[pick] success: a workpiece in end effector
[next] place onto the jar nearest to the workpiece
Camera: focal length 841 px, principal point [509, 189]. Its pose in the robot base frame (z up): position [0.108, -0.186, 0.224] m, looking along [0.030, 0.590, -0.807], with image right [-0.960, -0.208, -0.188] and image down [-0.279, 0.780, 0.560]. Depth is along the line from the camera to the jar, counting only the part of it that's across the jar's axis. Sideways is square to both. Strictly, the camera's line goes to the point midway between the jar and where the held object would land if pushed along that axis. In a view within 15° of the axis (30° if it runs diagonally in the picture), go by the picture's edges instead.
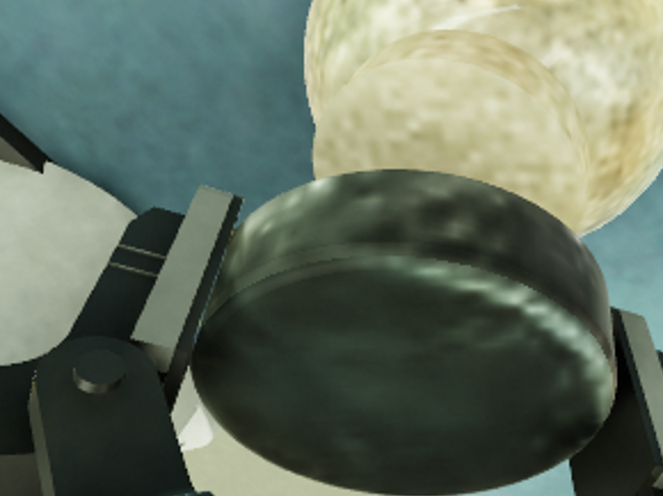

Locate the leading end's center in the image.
[414, 313]
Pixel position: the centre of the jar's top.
[445, 185]
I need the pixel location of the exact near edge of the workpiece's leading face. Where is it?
[478, 178]
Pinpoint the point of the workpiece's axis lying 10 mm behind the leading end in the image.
[408, 363]
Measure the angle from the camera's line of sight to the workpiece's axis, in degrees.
52
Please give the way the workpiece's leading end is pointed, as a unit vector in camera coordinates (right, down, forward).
[0.00, -0.68, 0.73]
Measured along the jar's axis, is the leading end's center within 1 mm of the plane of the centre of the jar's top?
No
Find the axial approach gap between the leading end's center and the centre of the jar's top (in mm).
31.2
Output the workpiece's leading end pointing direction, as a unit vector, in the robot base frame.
[0.21, -0.10, -0.97]
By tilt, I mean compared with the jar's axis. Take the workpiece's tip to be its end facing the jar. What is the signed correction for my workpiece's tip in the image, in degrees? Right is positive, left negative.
13°
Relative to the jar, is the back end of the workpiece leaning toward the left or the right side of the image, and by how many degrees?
Toward the right side, 13 degrees
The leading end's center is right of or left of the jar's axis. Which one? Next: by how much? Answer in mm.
3.9 mm right
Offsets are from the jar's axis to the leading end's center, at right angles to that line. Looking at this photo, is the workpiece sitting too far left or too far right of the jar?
It's sitting too far right.
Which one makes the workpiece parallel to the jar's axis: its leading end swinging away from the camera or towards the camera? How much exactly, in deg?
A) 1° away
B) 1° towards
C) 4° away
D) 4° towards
C
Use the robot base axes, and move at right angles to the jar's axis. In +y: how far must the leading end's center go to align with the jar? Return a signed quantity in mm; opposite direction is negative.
-3.8
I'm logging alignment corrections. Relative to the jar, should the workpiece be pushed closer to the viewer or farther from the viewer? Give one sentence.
It should be pushed closer to the viewer.
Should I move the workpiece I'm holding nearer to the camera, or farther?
I should move it nearer.
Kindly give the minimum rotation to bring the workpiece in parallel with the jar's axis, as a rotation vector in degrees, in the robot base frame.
[6, 12, 0]
